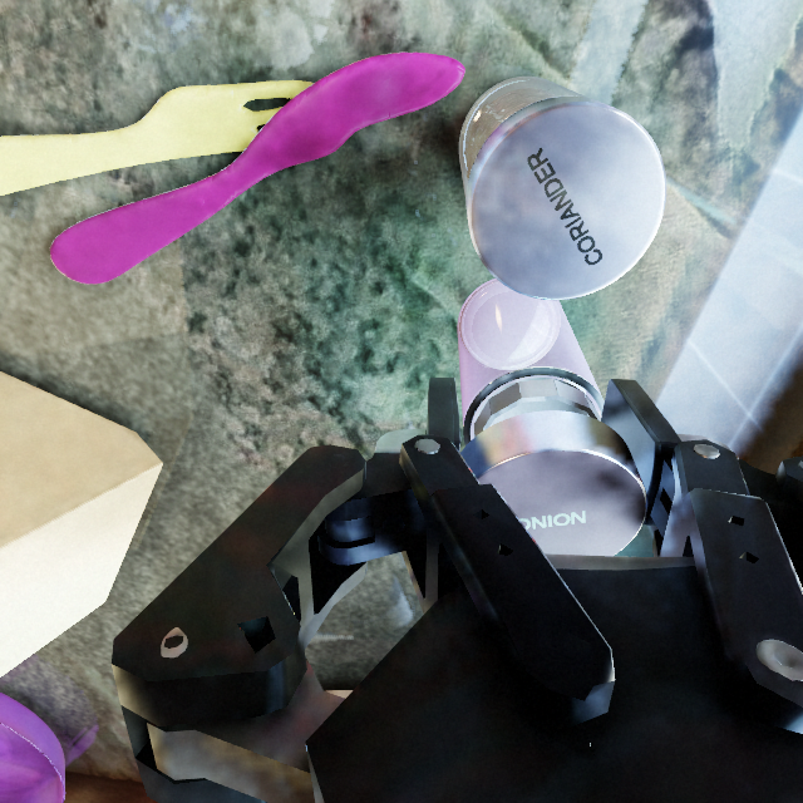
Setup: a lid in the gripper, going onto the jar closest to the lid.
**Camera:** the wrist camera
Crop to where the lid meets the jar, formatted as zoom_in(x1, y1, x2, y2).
zoom_in(380, 280, 770, 670)
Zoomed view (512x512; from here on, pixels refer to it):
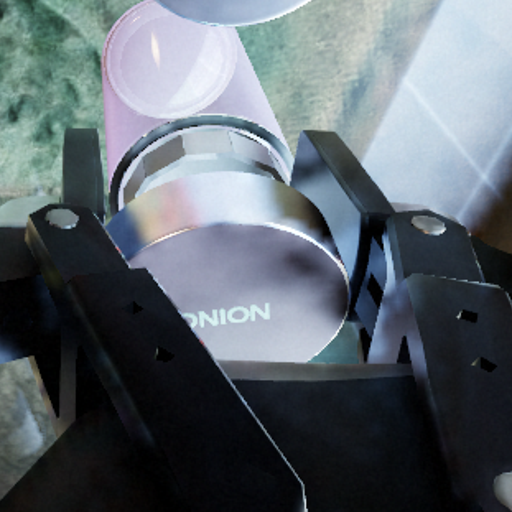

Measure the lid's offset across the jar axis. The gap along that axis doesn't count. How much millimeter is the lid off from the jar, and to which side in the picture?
1.7 mm to the left

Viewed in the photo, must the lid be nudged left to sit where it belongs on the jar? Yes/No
No

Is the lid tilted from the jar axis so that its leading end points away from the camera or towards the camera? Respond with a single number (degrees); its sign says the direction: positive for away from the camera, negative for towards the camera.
-6

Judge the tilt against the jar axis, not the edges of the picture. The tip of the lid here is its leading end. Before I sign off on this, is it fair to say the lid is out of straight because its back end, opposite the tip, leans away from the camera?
Yes

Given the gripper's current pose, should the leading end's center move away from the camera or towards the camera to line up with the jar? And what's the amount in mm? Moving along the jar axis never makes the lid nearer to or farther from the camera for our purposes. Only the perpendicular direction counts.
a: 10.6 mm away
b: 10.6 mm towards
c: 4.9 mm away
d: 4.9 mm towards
a

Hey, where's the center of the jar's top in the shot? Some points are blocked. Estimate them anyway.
(210, 225)

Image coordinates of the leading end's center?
(210, 262)

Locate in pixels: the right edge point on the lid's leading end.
(331, 239)

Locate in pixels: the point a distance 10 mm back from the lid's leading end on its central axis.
(219, 303)

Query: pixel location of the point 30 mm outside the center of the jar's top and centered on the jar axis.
(232, 320)

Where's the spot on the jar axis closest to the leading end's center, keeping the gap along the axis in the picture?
(228, 303)

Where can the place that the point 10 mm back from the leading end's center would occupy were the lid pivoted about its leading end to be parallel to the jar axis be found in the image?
(218, 299)

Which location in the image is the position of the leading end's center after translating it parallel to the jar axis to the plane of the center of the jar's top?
(193, 187)
